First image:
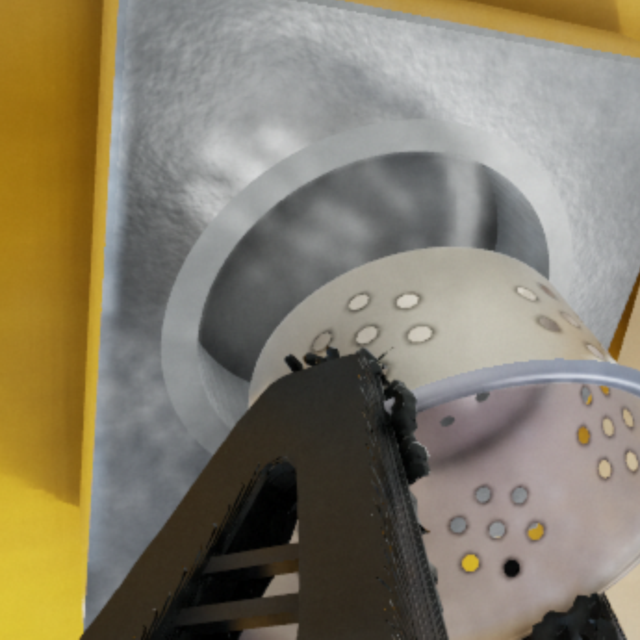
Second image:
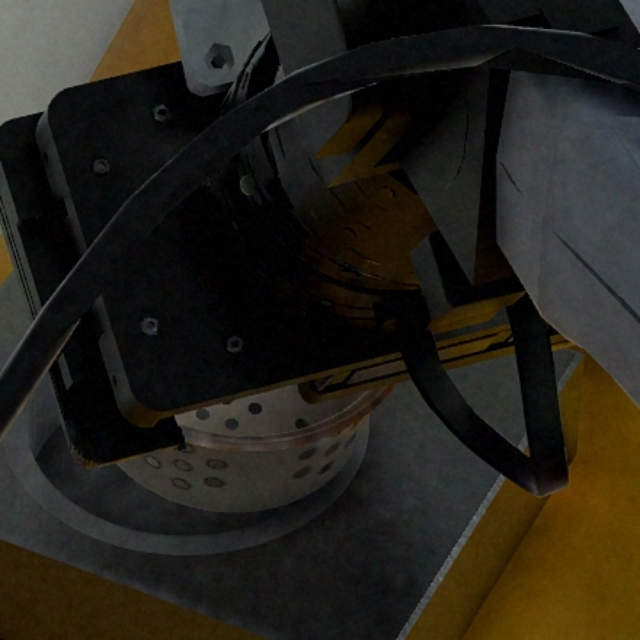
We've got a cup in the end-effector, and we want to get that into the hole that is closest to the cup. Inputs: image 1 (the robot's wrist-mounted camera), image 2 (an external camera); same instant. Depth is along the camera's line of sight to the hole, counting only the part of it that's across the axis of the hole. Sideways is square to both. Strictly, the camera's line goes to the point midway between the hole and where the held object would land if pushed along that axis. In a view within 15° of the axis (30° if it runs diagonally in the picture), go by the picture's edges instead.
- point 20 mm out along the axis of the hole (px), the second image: (184, 353)
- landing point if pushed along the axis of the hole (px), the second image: (225, 417)
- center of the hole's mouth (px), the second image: (184, 420)
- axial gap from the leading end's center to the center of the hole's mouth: 5.2 mm
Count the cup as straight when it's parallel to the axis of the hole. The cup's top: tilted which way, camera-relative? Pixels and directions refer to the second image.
Toward the camera.
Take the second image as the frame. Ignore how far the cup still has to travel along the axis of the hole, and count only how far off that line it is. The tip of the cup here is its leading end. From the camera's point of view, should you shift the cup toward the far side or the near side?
The near side
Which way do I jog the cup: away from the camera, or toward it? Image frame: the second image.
toward
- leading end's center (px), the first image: (416, 371)
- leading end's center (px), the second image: (225, 400)
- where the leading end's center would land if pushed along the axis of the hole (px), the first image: (406, 354)
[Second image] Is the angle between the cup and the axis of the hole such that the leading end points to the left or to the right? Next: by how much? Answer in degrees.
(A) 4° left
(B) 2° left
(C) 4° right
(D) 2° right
A
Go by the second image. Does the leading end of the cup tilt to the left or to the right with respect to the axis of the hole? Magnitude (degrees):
left, 4°
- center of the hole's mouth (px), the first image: (391, 323)
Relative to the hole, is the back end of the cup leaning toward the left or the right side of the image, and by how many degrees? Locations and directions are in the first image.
Toward the left side, 10 degrees
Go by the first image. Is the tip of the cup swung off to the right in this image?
Yes.
